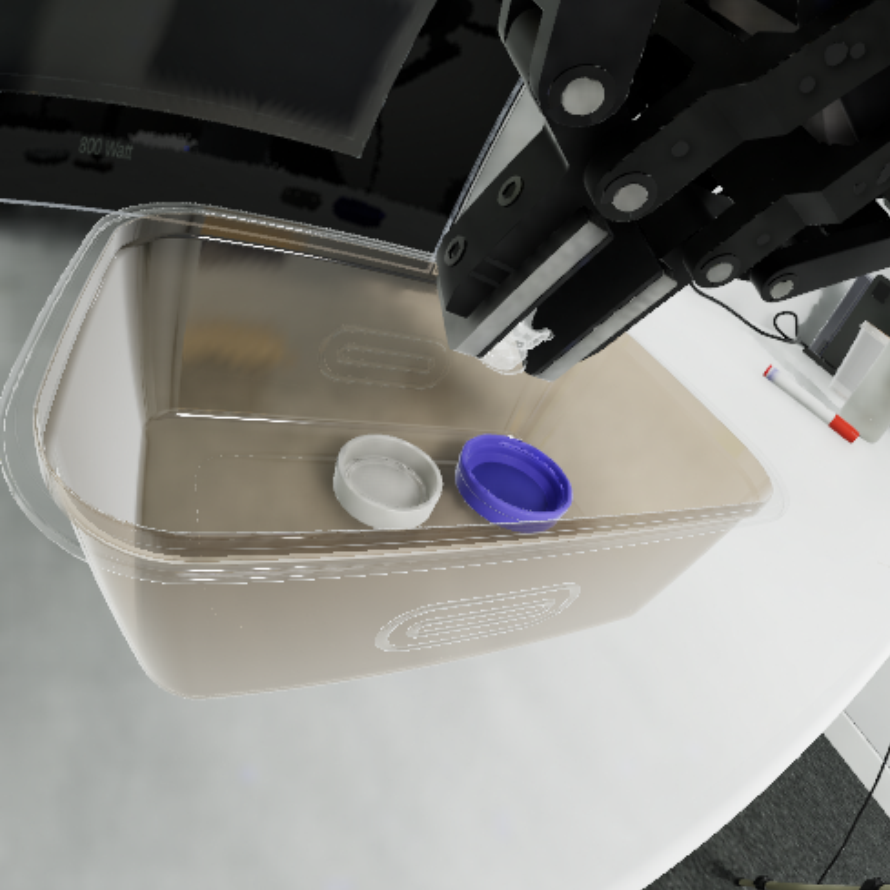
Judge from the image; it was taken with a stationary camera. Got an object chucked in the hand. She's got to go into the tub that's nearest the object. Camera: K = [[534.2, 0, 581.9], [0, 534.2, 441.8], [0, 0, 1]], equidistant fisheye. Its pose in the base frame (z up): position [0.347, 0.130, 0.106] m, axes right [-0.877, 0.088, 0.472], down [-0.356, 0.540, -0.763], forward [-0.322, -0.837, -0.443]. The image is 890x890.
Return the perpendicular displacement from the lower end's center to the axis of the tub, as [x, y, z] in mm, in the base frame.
[1.8, -4.3, 0.0]
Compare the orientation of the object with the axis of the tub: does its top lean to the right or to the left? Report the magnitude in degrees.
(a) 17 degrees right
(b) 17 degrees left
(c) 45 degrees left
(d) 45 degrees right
a
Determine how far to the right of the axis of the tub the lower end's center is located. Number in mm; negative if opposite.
2.2
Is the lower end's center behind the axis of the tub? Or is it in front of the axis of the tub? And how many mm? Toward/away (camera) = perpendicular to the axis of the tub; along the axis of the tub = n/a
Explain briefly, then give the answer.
Lower end at [485, 342], tub at [474, 344]
Gap along the axis ≈ 3.1 mm
Pushed straight in, it lands at [479, 354]
Its miss has a component of 7.4 px toward the viewer
Scale that way ≈ 1.79 px/mm
Offset = 7.4 / 1.79 = 4.1 mm
Answer: in front, 4.1 mm
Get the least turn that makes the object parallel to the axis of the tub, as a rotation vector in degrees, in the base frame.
[5, 16, 0]
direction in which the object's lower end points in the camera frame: [-0.70, 0.58, 0.41]
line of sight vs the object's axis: 65 degrees
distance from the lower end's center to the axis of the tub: 4.7 mm
